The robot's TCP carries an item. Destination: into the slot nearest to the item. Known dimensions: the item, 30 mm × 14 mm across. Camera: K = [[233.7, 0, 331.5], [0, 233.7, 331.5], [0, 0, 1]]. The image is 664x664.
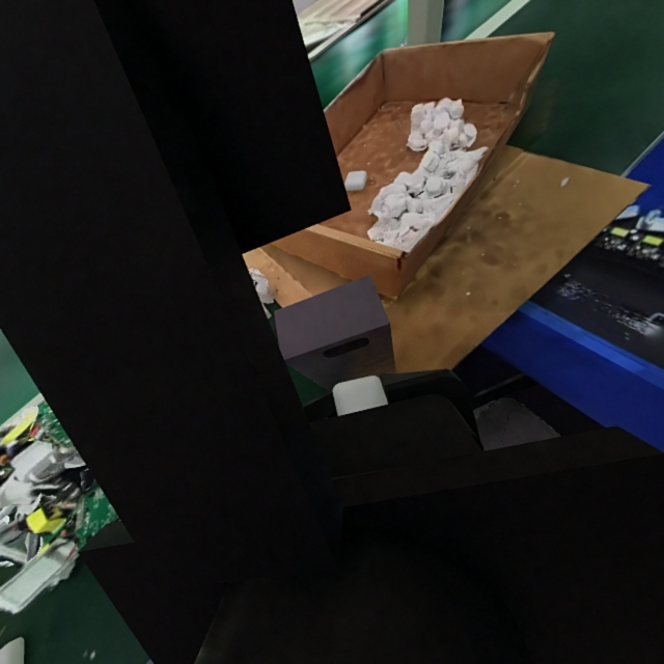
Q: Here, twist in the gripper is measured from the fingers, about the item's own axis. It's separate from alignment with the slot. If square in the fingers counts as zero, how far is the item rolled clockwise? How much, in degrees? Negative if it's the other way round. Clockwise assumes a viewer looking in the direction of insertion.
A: +21.5

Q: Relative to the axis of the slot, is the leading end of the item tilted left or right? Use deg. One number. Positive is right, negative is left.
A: -0.2

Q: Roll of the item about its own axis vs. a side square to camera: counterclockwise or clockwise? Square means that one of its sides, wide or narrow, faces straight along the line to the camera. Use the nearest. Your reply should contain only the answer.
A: Clockwise

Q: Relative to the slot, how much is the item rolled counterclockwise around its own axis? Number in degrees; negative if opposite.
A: -20.3

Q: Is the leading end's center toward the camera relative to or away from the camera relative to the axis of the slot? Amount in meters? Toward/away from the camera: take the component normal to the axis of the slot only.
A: 0.0018 m away

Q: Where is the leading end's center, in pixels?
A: (354, 380)

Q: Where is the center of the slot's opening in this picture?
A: (346, 348)

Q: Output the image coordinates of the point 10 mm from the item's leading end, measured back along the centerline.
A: (359, 396)

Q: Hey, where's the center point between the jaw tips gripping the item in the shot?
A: (360, 392)

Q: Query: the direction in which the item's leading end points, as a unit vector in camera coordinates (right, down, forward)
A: [-0.24, -0.86, 0.45]

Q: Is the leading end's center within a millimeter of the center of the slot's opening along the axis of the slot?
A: No

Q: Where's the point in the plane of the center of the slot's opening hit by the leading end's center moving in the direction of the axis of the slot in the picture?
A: (345, 349)
